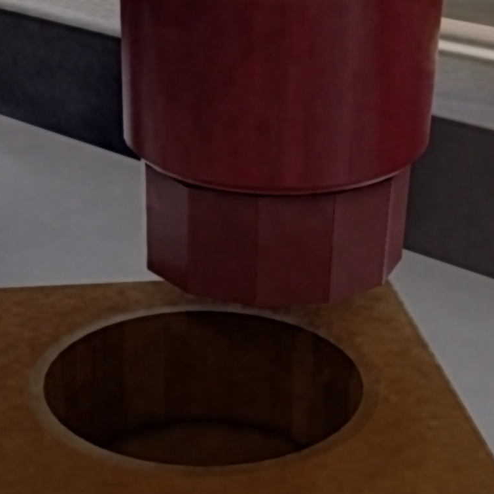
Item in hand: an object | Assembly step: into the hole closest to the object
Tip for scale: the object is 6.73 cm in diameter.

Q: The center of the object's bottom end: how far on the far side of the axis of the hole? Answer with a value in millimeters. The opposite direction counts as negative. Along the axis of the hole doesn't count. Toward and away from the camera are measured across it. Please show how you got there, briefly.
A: Bottom at (270, 250), hole at (202, 379)
Gap along the axis ≈ 13.6 mm
Pushed straight in, it lands at (268, 302)
Its miss has a component of 77.5 px away from the camera
Scale that way ≈ 2.0 px/mm
Offset = 77.5 / 2.0 = 38.8 mm
Answer: 38.8
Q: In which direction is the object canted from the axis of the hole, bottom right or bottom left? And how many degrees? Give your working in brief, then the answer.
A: Bottom at (270, 250)
50 mm back along its center line: (278, 33)
If it were straight, that would be at (276, 32)
The difference has a component of 1.4 px right
At about 4.7 px/mm, that's 1.4 / 4.7 = 0.3 mm
Its top leans asin(0.3 / 50) = 0° that way
Answer: 0 degrees
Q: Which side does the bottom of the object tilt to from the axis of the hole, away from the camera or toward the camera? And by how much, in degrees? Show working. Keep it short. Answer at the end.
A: Bottom at (270, 250)
50 mm back along its center line: (278, 33)
If it were straight, that would be at (276, 32)
The difference has a component of 0.7 px toward the camera
At about 1.12 px/mm, that's 0.7 / 1.12 = 0.6 mm
Its top leans asin(0.6 / 50) = 1° that way, so its bottom points away from the camera
Answer: Away, 1 degree
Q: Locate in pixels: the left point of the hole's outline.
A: (43, 377)
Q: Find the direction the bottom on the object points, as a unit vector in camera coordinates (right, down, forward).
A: [0.01, 0.85, 0.52]
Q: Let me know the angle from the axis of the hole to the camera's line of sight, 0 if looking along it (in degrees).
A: 61 degrees
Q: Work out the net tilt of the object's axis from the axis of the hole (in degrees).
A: 1 degree
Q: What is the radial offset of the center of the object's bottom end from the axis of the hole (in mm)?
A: 41.4 mm
